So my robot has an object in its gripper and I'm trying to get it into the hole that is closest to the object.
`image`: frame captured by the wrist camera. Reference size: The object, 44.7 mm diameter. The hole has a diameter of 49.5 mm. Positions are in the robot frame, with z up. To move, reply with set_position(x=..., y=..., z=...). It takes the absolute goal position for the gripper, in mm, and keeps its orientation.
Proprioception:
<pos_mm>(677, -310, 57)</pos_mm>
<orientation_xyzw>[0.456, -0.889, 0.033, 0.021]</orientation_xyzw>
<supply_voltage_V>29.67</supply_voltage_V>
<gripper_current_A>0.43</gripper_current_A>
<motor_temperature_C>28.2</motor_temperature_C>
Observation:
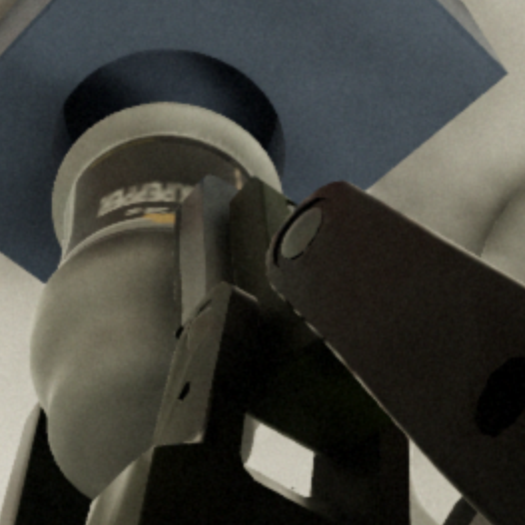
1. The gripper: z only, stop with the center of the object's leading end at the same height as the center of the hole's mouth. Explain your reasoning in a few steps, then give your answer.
Now at (677, -310, 57)
Move by (0, 0, -20)
x: 677 + 0 = 677
y: -310 + 0 = -310
z: 57 - 20 = 37
Answer: set_position(x=677, y=-310, z=37)
